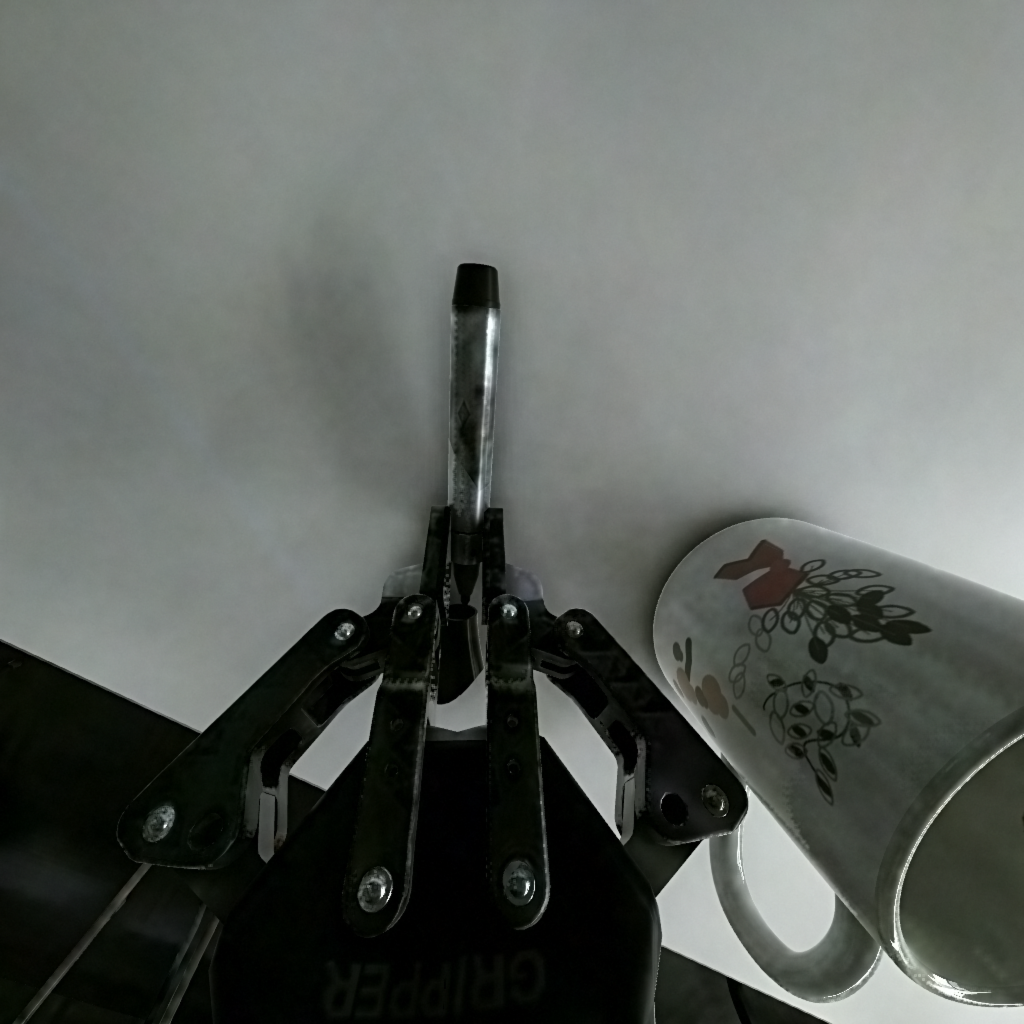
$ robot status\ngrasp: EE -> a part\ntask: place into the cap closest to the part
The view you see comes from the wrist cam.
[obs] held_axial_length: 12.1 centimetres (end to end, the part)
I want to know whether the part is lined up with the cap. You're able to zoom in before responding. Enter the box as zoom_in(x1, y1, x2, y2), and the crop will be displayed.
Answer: zoom_in(420, 530, 520, 630)
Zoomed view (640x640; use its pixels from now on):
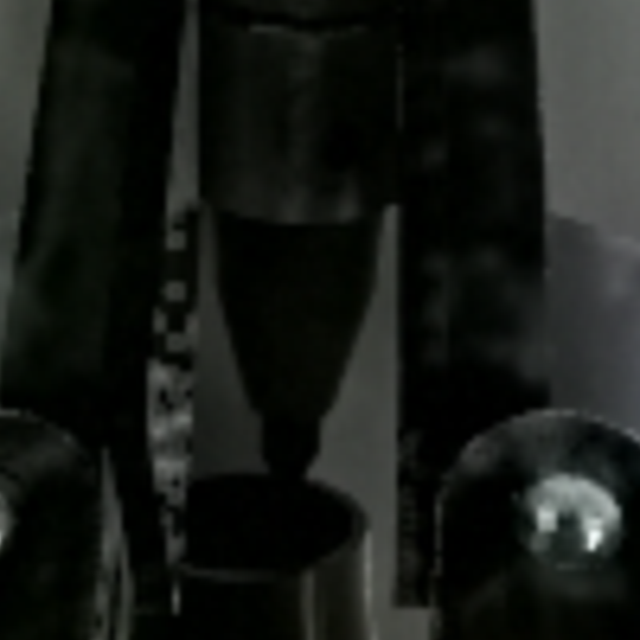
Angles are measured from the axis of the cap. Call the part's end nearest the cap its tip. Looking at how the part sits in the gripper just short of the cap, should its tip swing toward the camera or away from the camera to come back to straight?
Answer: Its tip should swing 11° toward the camera.
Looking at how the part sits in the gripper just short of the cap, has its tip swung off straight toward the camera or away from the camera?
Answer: Its tip has swung 11° away from the camera.
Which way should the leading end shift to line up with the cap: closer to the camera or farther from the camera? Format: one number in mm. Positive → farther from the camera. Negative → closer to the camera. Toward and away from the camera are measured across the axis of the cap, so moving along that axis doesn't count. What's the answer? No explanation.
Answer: -2.8
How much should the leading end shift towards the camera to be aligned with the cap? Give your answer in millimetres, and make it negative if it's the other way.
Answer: 2.8
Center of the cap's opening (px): (245, 522)
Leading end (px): (288, 483)
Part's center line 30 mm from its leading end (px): (304, 67)
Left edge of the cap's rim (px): (135, 520)
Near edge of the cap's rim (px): (241, 573)
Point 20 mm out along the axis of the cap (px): (259, 222)
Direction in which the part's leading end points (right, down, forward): [-0.08, 0.92, 0.38]
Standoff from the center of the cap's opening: 1.4 mm
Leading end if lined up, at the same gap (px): (245, 502)
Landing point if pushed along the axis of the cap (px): (287, 503)
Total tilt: 11°
